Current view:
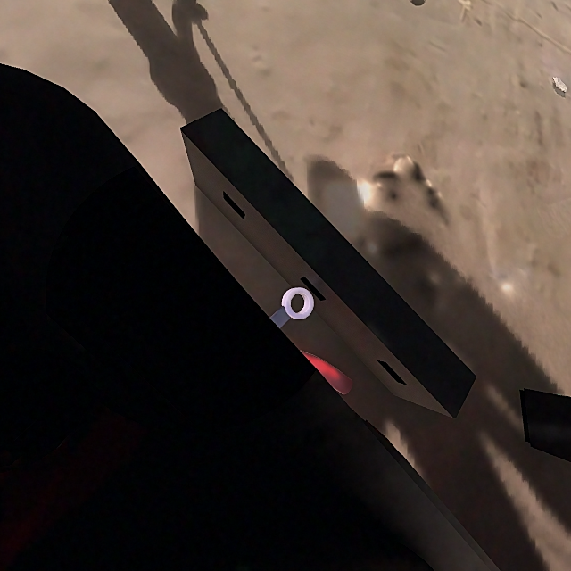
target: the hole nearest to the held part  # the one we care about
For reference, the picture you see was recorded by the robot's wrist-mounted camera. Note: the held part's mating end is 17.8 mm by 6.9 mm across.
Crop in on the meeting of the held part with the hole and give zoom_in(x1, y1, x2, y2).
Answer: zoom_in(250, 270, 350, 370)
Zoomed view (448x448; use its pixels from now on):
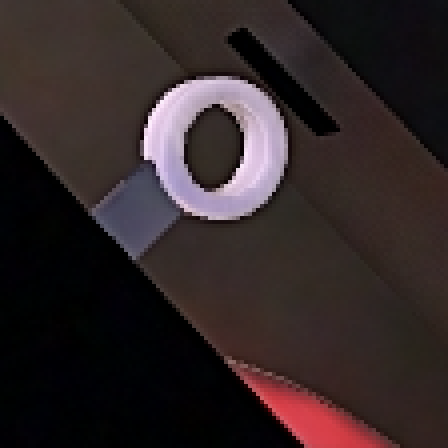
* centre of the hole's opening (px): (281, 83)
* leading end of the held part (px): (262, 100)
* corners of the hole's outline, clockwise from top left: (224, 39), (242, 23), (342, 129), (318, 139)
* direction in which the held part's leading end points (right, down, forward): [0.71, -0.66, 0.25]
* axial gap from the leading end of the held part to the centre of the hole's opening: 3.6 mm
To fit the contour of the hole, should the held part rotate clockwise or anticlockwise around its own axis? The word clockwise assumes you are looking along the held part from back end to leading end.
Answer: anticlockwise
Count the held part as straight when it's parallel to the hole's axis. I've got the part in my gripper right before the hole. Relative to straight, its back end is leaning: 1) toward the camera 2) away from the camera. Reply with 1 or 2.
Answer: 2
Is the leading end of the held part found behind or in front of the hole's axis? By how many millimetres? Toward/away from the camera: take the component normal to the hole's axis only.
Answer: 0.2 mm behind
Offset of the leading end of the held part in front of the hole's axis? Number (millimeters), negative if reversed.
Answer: -0.2
